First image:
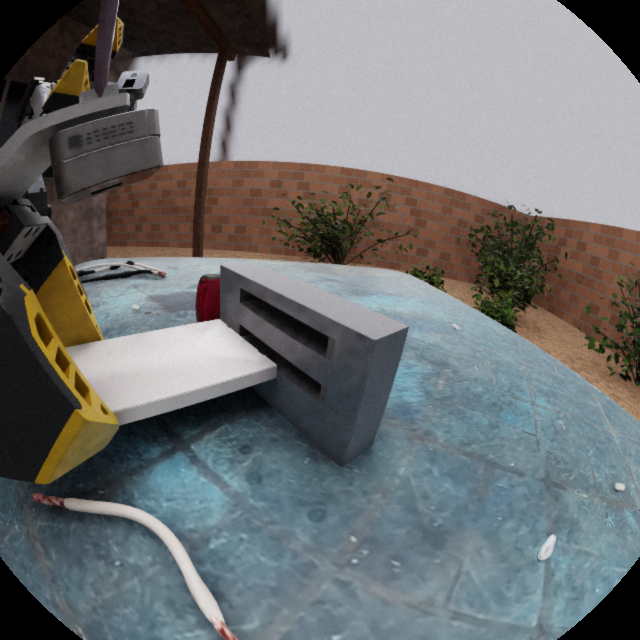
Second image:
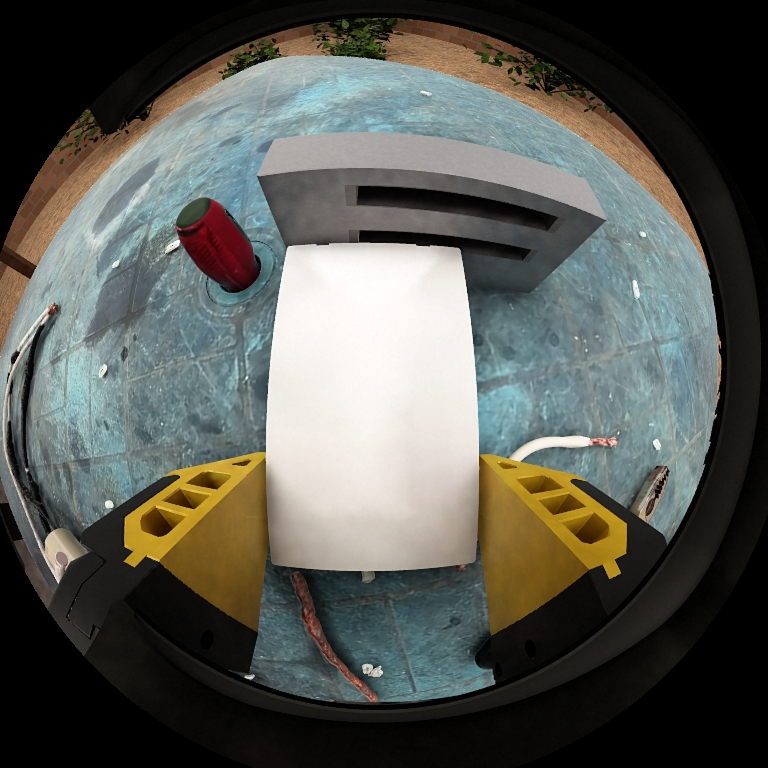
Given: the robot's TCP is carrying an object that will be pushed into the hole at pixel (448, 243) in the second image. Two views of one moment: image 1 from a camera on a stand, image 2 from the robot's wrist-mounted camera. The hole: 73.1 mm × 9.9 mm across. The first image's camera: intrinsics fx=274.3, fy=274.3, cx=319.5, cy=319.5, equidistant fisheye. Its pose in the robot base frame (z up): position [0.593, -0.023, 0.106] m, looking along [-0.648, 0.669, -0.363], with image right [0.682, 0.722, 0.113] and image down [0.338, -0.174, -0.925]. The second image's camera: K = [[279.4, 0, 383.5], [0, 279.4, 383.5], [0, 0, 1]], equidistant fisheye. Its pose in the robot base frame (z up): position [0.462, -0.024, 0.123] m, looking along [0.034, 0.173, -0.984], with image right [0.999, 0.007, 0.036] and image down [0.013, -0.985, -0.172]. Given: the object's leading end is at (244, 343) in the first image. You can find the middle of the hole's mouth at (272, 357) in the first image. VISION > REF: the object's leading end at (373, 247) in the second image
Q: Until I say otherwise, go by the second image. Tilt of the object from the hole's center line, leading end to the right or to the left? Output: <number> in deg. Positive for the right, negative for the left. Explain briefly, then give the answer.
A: Leading end at (373, 247)
50 mm back along its center line: (372, 362)
If it were straight, that would be at (370, 363)
The difference has a component of 2.5 px to the right
At about 2.84 px/mm, that's 2.5 / 2.84 = 0.9 mm
Its rear end leans asin(0.9 / 50) = 1° that way, so its leading end points to the left
Final answer: -1
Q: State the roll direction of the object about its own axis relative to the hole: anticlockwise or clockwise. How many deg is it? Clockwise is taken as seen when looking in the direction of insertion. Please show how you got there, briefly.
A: Across its leading end, its midline runs from (289, 251) to (457, 251)
Matched to the hole, that would run from (289, 250) to (457, 252)
So it's rolled about 1° anticlockwise
Final answer: anticlockwise, 1 degree
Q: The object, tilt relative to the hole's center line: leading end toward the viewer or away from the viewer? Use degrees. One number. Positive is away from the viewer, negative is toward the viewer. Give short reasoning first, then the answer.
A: If it were straight, the object would be seen about 52° from end-on
It's seen about 51° from end-on
Its rear end leans 52 - 51 = 1° toward the viewer, so its leading end points away from the viewer
Final answer: 1
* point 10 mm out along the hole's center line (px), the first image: (256, 362)
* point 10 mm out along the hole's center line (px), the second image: (451, 263)
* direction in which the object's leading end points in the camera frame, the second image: [-0.01, -0.98, 0.20]
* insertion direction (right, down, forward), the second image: [0.01, -0.98, 0.17]
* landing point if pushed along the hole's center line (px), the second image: (373, 247)
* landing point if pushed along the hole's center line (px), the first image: (244, 343)
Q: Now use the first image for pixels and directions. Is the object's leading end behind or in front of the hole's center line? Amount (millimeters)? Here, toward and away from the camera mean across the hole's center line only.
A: behind, 28.7 mm
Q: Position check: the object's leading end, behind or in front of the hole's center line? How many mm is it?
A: behind, 28.7 mm
